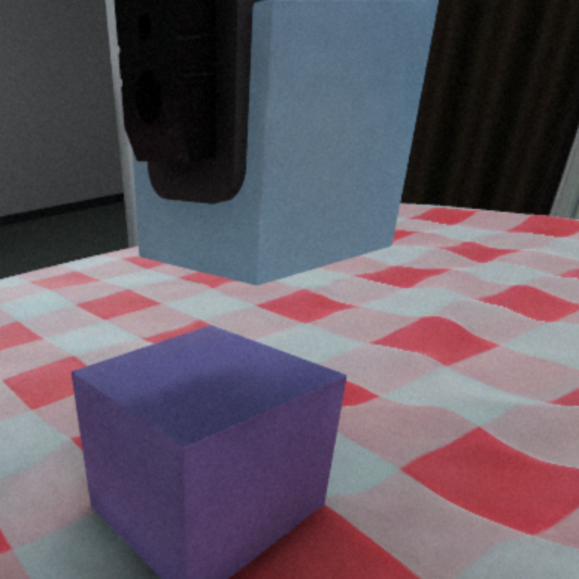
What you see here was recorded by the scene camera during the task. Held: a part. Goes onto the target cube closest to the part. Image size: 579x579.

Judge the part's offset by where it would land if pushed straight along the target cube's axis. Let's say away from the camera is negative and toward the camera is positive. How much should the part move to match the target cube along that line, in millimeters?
-13 mm

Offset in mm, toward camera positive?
13 mm

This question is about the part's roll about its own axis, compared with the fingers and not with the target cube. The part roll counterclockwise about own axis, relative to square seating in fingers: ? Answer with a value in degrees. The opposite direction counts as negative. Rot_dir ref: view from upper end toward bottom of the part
-1

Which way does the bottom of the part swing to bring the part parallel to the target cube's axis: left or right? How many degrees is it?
0°

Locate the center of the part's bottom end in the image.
(258, 252)

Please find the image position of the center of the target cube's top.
(200, 372)

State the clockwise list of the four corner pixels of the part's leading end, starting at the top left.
(138, 257), (259, 228), (393, 246), (257, 286)

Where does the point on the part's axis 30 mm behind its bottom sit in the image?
(269, 65)

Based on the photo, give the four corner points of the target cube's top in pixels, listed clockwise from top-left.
(68, 371), (211, 323), (349, 373), (183, 446)

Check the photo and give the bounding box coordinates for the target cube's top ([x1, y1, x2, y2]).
[68, 323, 349, 446]

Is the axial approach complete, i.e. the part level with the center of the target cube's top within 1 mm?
no

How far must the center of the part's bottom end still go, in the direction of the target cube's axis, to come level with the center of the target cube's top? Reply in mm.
32 mm

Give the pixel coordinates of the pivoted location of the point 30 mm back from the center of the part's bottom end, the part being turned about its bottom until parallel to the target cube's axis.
(269, 65)

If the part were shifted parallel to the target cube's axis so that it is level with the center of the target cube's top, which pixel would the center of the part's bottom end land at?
(250, 394)
